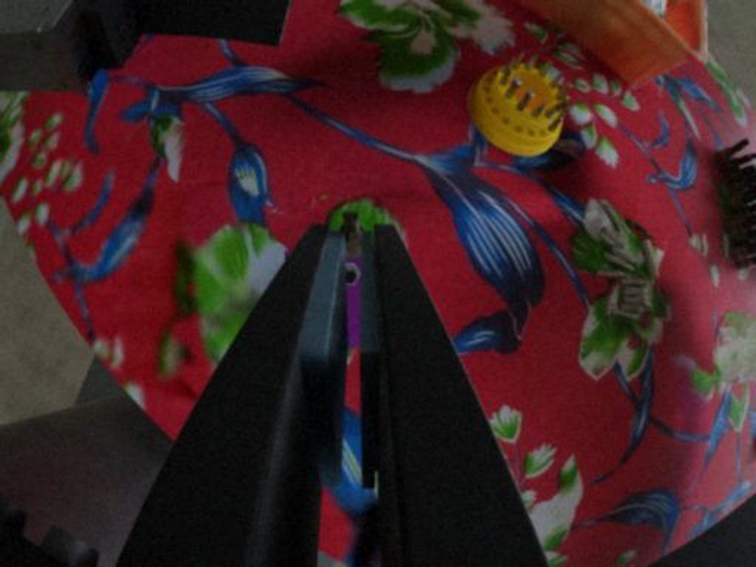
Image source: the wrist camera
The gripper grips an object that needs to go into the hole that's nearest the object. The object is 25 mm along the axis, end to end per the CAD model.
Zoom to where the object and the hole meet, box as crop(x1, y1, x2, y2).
crop(280, 150, 430, 300)
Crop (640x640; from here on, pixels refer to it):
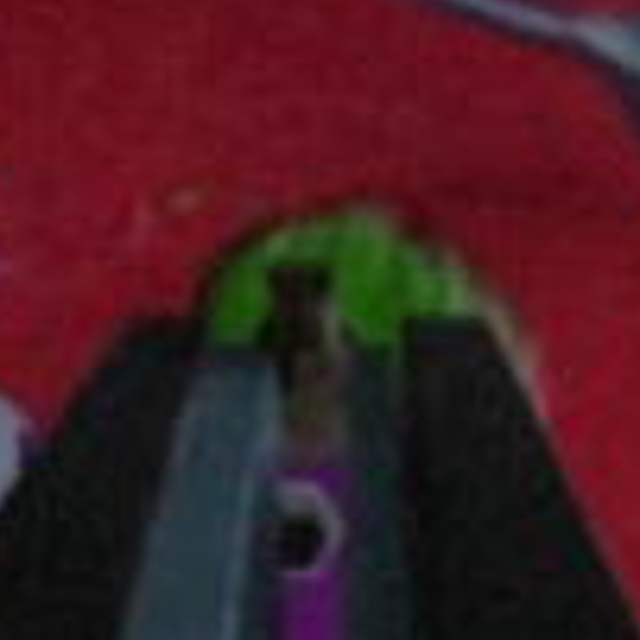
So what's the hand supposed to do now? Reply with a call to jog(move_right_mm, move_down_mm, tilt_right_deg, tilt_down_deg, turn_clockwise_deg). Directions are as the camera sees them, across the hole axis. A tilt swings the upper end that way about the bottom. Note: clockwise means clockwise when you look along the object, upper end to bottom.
jog(-2.7, 1.0, 0, 4, 0)
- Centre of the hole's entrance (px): (288, 529)
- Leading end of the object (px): (314, 433)
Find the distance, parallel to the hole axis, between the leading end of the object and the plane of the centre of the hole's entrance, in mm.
Unclear when looking along the axis: roughly 30 to 42 mm. A look from the side would help.
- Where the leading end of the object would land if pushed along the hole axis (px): (322, 517)
